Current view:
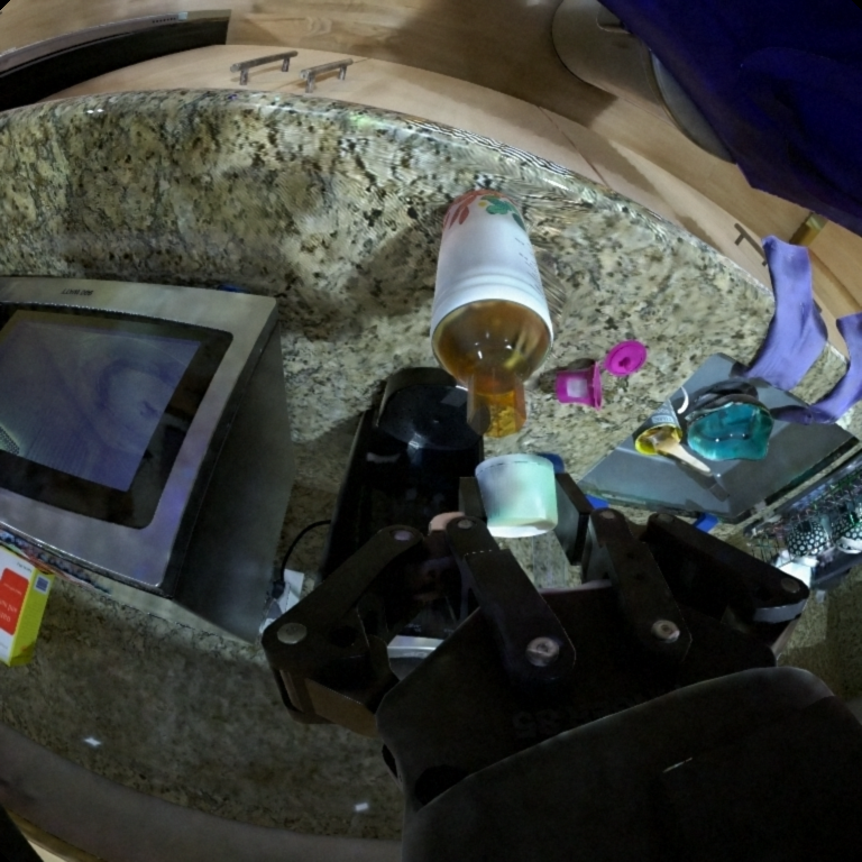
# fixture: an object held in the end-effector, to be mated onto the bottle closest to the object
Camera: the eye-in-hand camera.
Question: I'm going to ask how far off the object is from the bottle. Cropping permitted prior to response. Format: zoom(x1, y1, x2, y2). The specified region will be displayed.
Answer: zoom(420, 340, 650, 570)
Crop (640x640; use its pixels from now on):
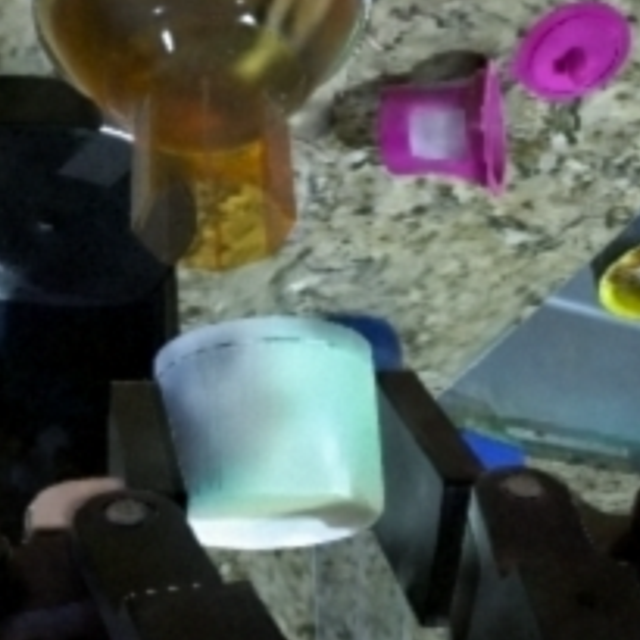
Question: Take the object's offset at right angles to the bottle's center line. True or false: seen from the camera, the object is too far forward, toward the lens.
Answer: True
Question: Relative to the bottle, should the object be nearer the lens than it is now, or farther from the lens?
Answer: Farther
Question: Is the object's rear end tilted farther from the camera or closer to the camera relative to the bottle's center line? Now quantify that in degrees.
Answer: Farther, 7.8 deg
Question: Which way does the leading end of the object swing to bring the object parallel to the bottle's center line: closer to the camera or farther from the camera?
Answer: Farther
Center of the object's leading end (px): (262, 360)
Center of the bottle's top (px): (214, 225)
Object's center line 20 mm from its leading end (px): (267, 492)
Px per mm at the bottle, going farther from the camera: 3.8
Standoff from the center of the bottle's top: 28 mm
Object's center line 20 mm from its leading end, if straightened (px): (267, 485)
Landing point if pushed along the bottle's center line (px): (254, 211)
